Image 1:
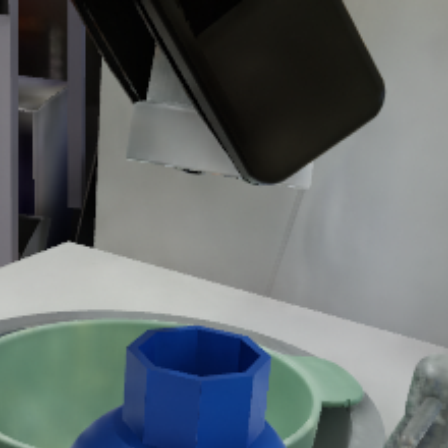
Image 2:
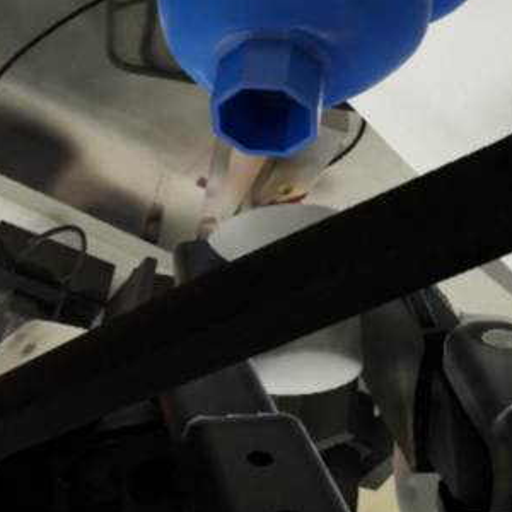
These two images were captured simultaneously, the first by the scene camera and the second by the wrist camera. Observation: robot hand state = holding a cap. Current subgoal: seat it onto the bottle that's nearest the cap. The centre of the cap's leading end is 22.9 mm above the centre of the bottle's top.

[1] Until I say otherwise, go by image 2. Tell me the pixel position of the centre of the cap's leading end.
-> [283, 238]

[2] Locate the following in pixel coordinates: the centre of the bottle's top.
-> [264, 121]

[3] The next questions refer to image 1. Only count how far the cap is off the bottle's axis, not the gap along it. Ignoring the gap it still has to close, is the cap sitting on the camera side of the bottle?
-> No

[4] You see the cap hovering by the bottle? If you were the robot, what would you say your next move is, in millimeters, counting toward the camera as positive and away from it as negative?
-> +6.8 mm

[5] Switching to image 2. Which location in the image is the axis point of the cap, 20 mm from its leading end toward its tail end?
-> [298, 354]

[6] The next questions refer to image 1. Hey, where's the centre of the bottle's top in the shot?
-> [199, 351]

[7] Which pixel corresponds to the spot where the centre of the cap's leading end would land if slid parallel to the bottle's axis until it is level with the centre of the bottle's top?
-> [205, 334]

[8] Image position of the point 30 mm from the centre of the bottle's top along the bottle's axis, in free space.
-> [216, 134]

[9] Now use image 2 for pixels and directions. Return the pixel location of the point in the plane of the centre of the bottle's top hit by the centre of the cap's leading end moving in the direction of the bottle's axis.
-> [297, 136]

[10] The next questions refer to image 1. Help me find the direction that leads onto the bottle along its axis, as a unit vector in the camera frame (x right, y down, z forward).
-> [-0.09, 0.88, 0.47]

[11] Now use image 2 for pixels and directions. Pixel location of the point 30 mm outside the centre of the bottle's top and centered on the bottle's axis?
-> [241, 258]

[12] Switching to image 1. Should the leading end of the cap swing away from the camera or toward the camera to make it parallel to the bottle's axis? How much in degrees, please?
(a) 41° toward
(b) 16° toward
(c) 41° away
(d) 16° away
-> d

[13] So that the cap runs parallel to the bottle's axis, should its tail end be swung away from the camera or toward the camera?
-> toward

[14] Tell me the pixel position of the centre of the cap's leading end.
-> [217, 176]

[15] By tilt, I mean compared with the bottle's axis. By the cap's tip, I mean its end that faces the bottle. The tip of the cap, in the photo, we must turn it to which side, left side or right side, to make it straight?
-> right

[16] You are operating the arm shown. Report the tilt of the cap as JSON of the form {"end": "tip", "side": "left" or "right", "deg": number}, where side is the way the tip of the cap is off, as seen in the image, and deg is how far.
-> {"end": "tip", "side": "left", "deg": 4}

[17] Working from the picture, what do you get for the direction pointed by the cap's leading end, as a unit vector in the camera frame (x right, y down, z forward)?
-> [-0.15, 0.97, 0.21]

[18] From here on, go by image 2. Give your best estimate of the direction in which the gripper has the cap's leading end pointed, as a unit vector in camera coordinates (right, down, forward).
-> [-0.01, -0.86, 0.52]
